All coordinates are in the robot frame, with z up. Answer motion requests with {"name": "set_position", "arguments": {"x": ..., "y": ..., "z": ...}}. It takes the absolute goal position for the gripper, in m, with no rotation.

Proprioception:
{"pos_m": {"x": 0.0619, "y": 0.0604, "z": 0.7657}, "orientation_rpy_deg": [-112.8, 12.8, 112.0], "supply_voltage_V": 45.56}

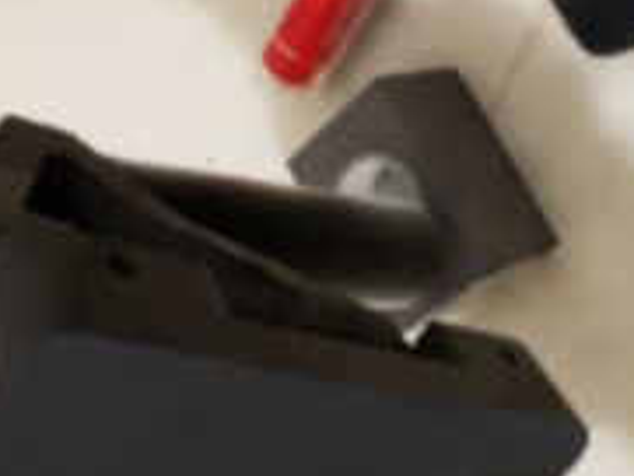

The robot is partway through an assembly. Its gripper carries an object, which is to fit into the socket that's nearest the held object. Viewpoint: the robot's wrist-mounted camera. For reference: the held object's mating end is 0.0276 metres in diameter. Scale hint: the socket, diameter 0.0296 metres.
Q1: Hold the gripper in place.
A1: {"name": "set_position", "arguments": {"x": 0.0619, "y": 0.0604, "z": 0.7657}}
